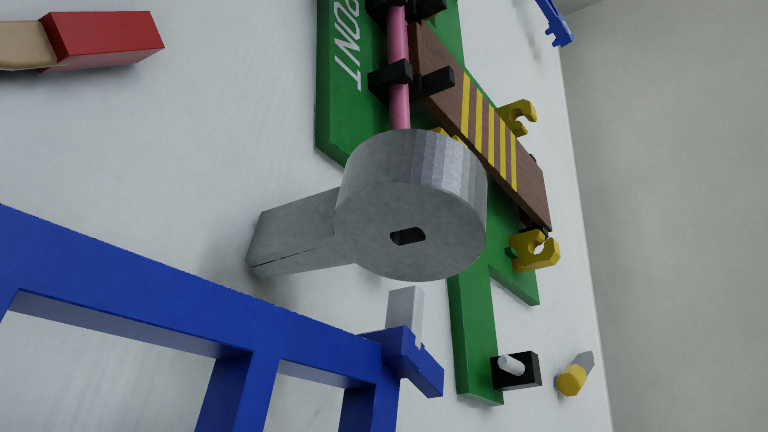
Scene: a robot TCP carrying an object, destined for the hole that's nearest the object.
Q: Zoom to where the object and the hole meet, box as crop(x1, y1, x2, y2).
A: crop(330, 190, 550, 410)
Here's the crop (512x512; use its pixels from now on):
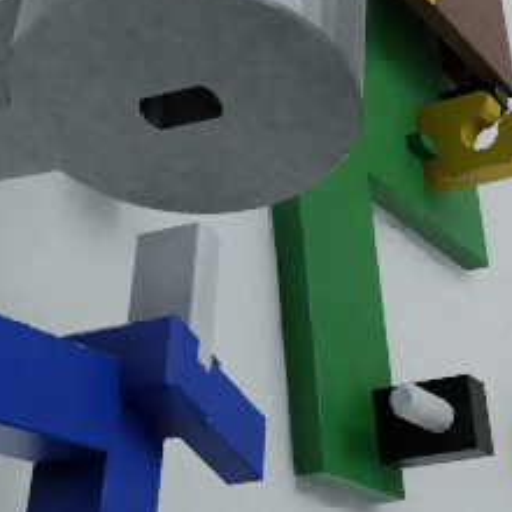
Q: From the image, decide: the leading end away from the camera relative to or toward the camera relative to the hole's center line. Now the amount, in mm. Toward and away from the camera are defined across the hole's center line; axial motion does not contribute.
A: Away, 1.5 mm
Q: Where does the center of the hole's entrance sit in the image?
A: [180, 108]
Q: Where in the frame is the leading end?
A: [178, 239]
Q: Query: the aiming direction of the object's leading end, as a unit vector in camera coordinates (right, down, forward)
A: [0.11, -0.76, 0.64]
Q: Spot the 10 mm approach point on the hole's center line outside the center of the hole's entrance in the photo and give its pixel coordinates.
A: [172, 166]
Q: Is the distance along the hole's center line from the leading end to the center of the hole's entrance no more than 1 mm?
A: No
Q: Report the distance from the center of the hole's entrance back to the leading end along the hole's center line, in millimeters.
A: 20.1 mm
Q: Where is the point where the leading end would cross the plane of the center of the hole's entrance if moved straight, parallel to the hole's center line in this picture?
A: [194, 117]
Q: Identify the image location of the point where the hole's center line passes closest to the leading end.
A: [163, 230]
